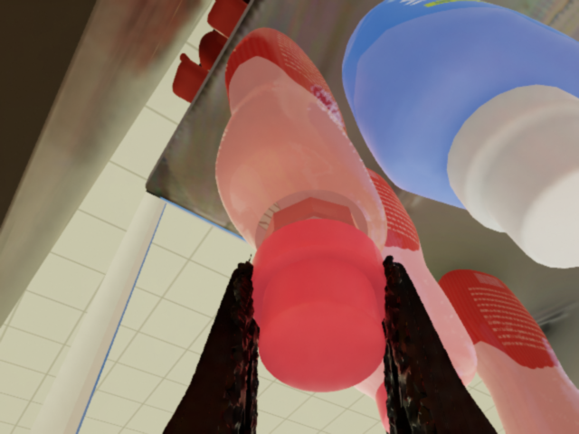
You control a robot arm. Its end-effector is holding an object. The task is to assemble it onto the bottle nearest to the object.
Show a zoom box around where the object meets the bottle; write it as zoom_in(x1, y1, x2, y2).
zoom_in(200, 160, 440, 400)
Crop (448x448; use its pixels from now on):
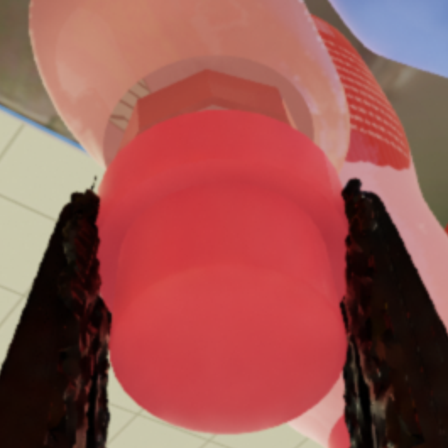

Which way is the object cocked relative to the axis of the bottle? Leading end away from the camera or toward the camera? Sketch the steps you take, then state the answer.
If it were straight, the object would be seen about 42° from end-on
It's seen about 37° from end-on
Its back end leans 42 - 37 = 5° toward the camera, so its leading end points away from the camera
Answer: away

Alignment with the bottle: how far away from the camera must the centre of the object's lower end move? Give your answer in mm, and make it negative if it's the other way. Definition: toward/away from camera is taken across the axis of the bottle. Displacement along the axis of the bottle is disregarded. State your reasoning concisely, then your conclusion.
Leading end at x=219, y=218, bottle at x=214, y=179
Gap along the axis ≈ 8.9 mm
Pushed straight on, it lands at x=212, y=180
Its miss has a component of 0.4 px away from the camera
Scale that way ≈ 5.03 px/mm
Offset = 0.4 / 5.03 = 0.1 mm
Answer: -0.1

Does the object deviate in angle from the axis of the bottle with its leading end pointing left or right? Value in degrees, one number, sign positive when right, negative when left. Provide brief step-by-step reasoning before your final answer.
Leading end at x=219, y=218
20 mm back along its center line: x=225, y=316
If it were straight, that would be at x=238, y=325
The difference has a component of 11.6 px left
At about 8.07 px/mm, that's 11.6 / 8.07 = 1.4 mm
Its back end leans asin(1.4 / 20) = 4° that way, so its leading end points right
Answer: 4

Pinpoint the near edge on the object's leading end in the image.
x=200, y=110

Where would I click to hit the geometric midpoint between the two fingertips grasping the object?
x=219, y=205

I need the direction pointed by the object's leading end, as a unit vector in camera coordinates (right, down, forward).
[0.02, -0.48, 0.88]
